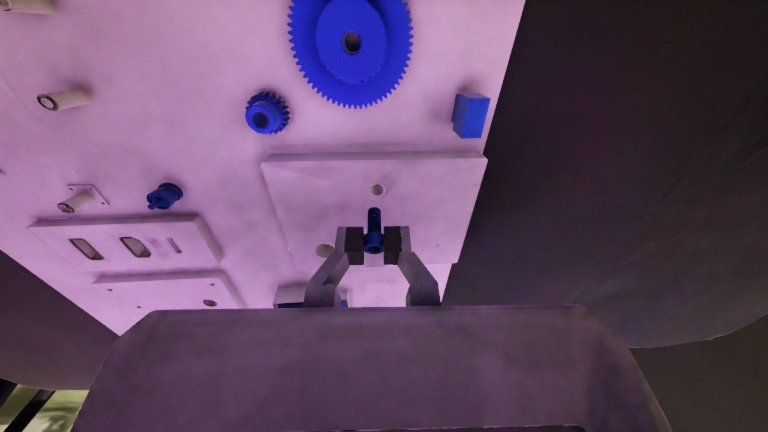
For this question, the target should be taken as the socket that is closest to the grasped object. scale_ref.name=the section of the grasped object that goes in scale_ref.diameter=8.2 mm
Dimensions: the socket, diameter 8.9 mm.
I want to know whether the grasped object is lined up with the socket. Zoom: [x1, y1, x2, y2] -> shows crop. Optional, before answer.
[340, 170, 440, 270]
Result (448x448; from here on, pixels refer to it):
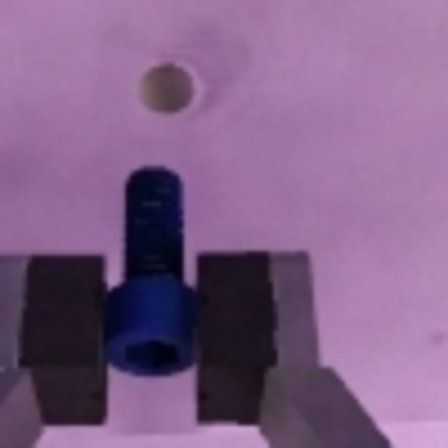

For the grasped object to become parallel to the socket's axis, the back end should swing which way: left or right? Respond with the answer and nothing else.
Right

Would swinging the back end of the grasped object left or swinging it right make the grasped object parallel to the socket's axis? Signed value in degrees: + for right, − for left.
4

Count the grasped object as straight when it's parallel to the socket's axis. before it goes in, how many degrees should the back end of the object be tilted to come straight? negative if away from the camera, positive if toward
+15°

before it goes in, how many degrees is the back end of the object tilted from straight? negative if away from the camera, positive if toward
-15°

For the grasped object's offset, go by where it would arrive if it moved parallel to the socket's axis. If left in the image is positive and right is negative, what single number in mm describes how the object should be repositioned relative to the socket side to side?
-3.1 mm

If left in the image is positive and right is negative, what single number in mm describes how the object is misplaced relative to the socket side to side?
+3.1 mm

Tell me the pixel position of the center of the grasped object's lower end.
(153, 182)

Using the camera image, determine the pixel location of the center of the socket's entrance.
(166, 89)

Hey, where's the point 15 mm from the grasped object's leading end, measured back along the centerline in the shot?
(151, 270)

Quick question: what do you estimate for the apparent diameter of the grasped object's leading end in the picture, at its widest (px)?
59

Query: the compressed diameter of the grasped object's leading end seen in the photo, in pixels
37

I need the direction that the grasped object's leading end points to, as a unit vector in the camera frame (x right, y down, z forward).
[-0.01, -0.79, 0.61]

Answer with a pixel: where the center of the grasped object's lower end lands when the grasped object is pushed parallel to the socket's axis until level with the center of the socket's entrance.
(147, 95)
